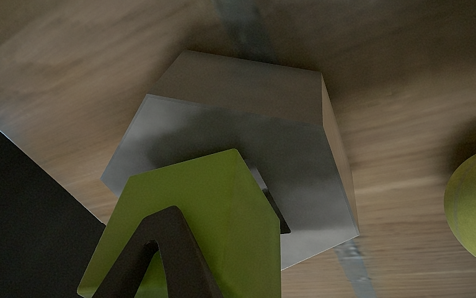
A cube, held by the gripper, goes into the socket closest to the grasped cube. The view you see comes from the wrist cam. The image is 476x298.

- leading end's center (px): (208, 198)
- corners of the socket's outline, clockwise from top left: (153, 179), (251, 158), (292, 233), (204, 241)
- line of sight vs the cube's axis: 55 deg
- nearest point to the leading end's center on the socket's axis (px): (220, 217)
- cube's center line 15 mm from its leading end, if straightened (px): (199, 223)
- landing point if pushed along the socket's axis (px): (212, 187)

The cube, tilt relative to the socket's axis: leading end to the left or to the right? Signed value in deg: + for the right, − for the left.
-7

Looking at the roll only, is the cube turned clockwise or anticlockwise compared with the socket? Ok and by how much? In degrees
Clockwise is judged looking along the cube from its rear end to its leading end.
clockwise, 1 deg

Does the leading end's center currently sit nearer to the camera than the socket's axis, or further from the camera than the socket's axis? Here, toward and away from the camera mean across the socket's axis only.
nearer

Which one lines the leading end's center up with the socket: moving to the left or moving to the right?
right

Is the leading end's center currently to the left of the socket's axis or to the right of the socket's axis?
left

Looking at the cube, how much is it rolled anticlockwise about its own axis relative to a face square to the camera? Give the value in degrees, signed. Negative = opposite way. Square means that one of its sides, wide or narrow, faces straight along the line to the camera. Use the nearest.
35
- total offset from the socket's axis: 15.3 mm
